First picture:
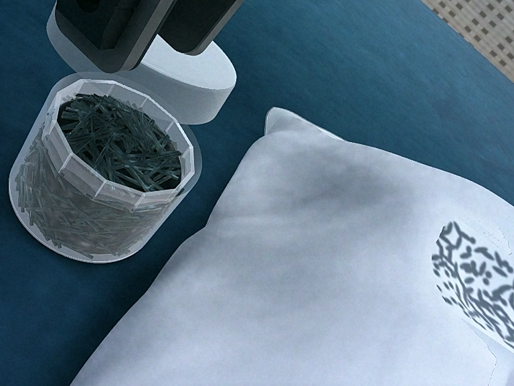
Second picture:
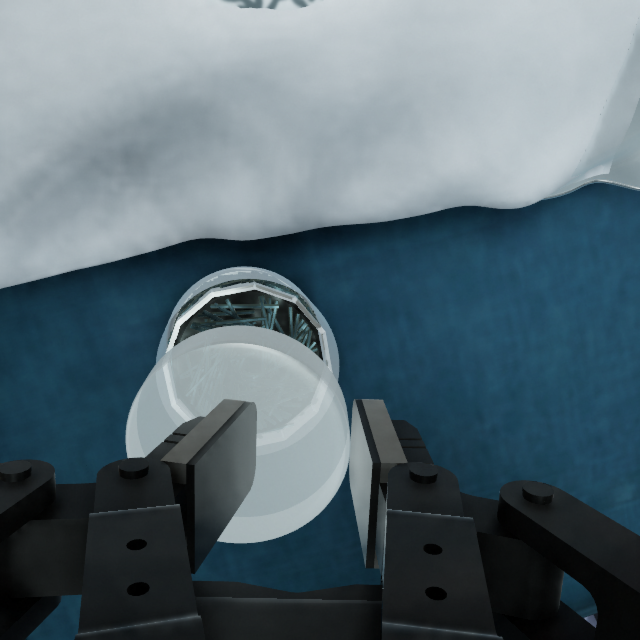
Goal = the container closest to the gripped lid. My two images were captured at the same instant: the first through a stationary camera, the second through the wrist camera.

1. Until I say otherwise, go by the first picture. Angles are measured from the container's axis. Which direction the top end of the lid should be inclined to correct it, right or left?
It should be inclined to the right.
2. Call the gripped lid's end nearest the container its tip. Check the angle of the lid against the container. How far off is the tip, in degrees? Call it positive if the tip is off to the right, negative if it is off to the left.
+4°
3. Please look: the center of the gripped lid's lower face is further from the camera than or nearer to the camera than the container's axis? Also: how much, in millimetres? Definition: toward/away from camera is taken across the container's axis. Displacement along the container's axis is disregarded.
further, 6.2 mm
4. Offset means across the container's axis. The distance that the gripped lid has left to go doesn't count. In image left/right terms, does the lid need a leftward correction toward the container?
No
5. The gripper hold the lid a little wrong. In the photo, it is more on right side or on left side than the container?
Left side
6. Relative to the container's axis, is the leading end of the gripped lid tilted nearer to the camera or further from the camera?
nearer
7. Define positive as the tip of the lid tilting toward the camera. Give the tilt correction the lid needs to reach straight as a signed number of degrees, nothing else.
-10
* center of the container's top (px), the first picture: (128, 134)
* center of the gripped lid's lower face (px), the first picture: (138, 65)
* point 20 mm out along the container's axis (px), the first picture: (158, 89)
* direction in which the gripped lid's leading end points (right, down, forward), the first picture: [-0.53, 0.72, 0.45]
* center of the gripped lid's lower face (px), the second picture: (242, 425)
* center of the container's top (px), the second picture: (249, 368)
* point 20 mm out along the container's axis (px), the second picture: (252, 388)
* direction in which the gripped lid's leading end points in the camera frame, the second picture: [-0.02, -0.30, 0.96]
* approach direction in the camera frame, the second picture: [-0.15, -0.18, 0.97]
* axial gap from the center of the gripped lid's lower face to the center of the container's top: 19.0 mm
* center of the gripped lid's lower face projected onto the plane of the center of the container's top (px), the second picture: (240, 403)
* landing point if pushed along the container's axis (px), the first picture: (111, 109)
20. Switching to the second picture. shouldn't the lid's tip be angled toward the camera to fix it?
no
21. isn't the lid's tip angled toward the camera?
yes
